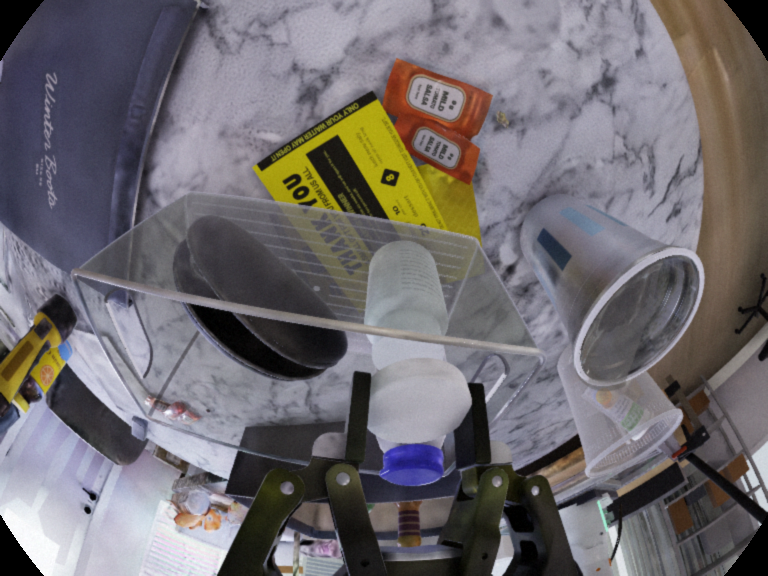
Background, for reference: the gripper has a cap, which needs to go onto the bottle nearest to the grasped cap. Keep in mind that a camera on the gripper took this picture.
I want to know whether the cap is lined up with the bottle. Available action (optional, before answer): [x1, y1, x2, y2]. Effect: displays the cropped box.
[320, 280, 530, 490]
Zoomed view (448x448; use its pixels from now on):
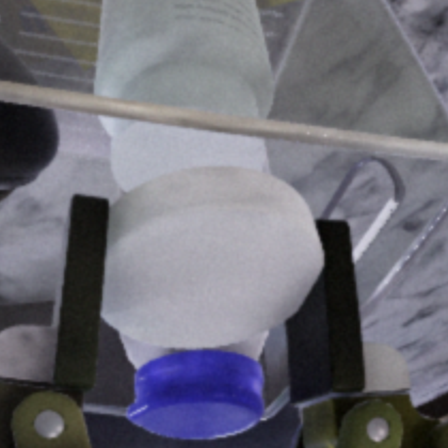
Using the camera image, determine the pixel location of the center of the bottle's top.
(188, 163)
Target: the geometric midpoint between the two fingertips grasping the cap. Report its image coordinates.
(204, 218)
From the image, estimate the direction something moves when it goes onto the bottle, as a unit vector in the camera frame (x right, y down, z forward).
[0.01, -0.56, 0.83]
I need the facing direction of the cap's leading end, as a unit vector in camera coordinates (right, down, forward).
[-0.04, -0.48, 0.88]
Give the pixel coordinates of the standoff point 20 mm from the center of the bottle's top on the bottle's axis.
(192, 223)
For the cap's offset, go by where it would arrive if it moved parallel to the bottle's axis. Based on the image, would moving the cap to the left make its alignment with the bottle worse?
No
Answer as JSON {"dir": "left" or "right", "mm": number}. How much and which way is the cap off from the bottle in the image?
{"dir": "right", "mm": 2.0}
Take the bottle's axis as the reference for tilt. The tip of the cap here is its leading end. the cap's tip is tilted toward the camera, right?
no
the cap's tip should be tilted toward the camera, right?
yes
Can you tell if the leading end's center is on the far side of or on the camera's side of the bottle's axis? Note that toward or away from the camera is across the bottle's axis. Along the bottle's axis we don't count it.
Camera's side
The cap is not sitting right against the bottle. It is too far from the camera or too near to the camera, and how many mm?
Too near to the camera, by 13.6 mm.
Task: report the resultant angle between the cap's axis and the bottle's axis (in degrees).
6 deg
